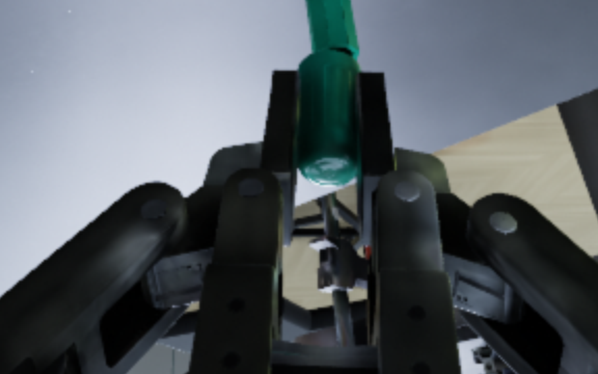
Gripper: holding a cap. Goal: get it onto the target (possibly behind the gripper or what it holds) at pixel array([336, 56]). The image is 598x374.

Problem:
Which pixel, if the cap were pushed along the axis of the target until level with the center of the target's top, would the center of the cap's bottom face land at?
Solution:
(327, 57)

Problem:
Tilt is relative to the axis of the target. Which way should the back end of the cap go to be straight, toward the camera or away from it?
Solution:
Away from the camera, by 16°.

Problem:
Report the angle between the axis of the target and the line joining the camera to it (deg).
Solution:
58

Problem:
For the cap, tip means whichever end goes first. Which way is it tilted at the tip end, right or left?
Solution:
right

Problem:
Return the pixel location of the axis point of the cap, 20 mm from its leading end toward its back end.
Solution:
(329, 129)

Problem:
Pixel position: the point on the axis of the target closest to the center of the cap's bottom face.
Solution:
(338, 72)

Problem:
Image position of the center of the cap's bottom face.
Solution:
(329, 73)

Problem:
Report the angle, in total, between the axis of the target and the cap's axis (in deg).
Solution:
17
